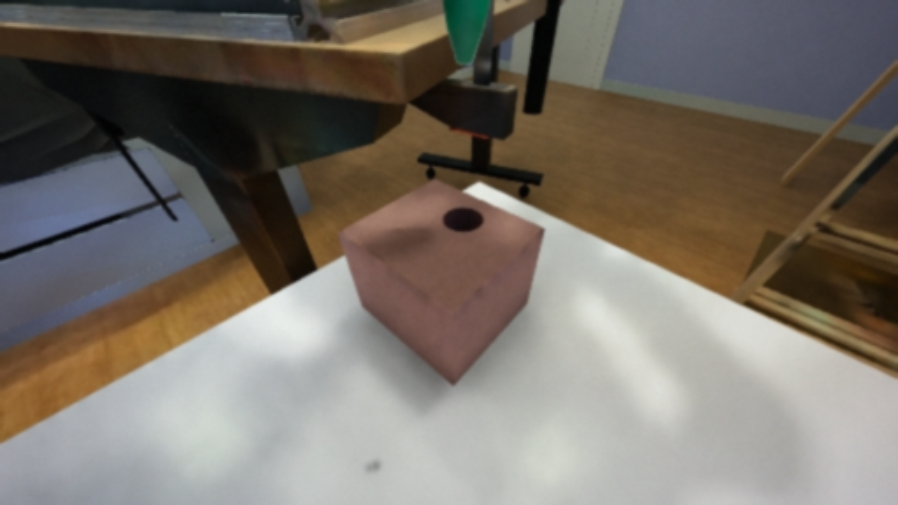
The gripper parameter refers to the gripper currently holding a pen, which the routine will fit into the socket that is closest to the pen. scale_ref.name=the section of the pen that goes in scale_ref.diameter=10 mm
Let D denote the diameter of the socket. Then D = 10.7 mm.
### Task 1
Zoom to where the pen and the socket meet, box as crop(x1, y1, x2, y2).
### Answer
crop(260, 0, 660, 400)
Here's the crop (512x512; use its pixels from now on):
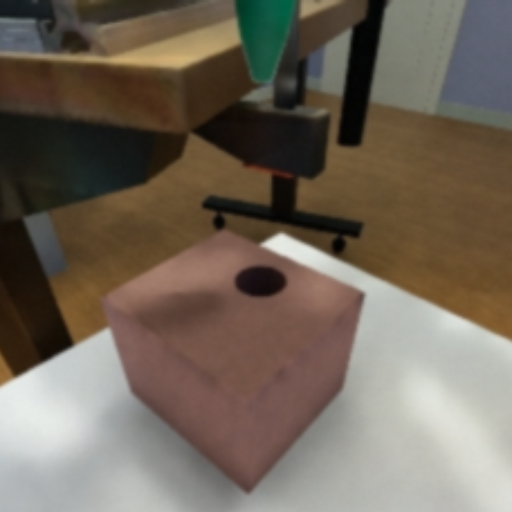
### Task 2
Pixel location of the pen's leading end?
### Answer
(262, 82)
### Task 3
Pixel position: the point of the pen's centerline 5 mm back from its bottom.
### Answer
(263, 42)
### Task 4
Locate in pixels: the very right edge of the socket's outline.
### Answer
(286, 280)
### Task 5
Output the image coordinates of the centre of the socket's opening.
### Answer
(260, 280)
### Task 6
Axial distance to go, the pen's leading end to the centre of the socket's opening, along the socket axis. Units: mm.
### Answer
34.8 mm
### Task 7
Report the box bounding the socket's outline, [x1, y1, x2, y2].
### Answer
[234, 265, 286, 296]
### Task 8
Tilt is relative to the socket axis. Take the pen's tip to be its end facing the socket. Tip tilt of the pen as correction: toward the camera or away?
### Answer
As correction, the tip should be tilted 7° away from the camera.
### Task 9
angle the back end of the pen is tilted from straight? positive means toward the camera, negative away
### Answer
-7°
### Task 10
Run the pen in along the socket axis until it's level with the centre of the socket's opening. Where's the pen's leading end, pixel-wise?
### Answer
(260, 269)
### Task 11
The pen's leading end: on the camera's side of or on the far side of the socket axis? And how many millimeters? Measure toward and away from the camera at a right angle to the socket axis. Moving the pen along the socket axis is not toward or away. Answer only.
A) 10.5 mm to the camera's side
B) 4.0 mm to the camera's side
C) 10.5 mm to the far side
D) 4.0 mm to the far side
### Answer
D
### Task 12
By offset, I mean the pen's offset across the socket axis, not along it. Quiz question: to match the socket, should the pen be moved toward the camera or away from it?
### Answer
Toward it
